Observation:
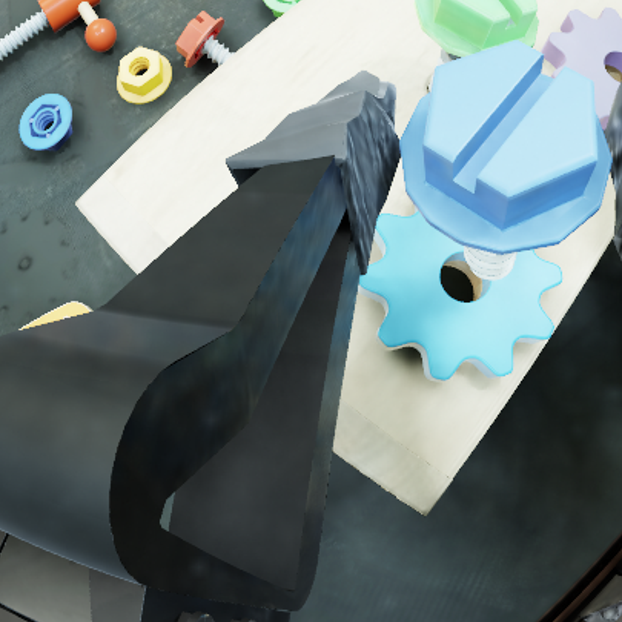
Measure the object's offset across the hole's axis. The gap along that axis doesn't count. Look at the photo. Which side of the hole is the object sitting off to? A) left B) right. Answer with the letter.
B
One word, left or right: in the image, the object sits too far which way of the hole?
right
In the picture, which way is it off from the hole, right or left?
right
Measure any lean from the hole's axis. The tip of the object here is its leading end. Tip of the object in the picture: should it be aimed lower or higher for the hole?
higher
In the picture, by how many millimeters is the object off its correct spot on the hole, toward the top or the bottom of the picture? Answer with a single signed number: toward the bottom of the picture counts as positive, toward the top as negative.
-1 mm
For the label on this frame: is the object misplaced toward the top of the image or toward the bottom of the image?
Top
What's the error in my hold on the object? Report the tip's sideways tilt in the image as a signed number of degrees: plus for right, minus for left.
12°
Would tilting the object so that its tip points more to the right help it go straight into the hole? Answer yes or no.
no
